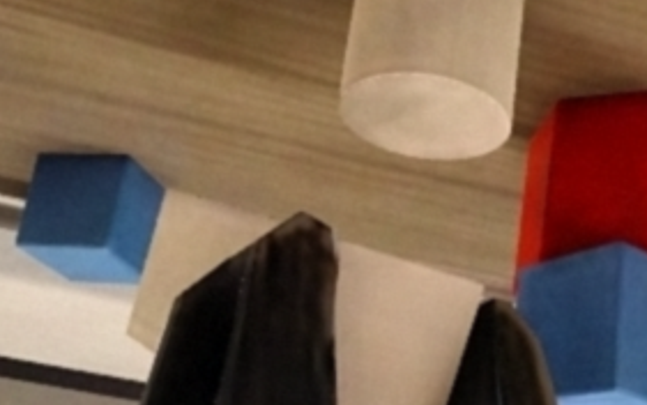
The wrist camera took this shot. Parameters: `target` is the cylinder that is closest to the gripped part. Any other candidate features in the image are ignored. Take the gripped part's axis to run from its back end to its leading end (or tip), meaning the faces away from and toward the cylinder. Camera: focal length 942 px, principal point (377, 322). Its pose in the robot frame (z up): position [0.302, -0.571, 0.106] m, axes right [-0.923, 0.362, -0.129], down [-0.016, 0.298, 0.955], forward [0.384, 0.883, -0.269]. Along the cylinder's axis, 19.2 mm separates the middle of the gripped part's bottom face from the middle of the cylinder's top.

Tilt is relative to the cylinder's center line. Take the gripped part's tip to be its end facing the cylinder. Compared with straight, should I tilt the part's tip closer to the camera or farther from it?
Farther from the camera.
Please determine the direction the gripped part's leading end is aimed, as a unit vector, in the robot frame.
[-0.28, -0.23, -0.93]
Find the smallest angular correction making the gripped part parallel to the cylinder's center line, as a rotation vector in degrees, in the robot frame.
[14, -16, 0]
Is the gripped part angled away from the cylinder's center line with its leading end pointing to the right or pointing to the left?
right
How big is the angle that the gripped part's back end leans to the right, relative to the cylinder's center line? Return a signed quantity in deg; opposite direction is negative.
-9
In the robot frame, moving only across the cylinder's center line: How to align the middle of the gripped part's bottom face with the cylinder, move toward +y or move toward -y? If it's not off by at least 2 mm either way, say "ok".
ok
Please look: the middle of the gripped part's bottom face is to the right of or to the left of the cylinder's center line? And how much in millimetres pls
16 mm left
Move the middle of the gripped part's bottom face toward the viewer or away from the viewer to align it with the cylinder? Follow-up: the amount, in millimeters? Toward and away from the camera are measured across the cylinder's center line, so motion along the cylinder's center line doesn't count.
8 mm toward
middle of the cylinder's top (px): (424, 122)
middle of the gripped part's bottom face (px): (310, 230)
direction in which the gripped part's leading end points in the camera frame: [0.30, -0.95, -0.06]
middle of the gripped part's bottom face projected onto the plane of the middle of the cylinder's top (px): (326, 130)
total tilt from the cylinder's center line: 21°
